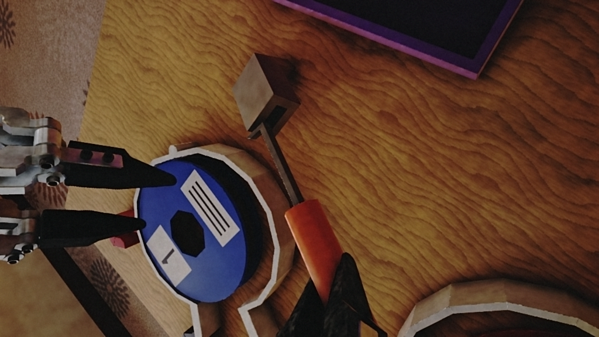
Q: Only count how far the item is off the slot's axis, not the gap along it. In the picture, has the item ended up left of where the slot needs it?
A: Yes

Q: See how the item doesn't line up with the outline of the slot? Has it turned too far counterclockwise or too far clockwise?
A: clockwise

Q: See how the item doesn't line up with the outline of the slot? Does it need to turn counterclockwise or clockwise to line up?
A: counterclockwise

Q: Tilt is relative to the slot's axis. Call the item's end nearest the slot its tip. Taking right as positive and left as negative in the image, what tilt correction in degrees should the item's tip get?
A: 2°

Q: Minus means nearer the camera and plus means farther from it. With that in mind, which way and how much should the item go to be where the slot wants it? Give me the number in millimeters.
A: -2 mm

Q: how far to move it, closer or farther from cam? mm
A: closer, 2 mm

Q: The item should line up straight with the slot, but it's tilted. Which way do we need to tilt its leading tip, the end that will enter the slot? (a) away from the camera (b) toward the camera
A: a

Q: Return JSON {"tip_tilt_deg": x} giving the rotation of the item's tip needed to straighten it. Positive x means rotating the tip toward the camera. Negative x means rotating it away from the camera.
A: {"tip_tilt_deg": -15}

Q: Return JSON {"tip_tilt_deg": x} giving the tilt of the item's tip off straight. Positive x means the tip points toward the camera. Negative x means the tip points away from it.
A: {"tip_tilt_deg": 15}
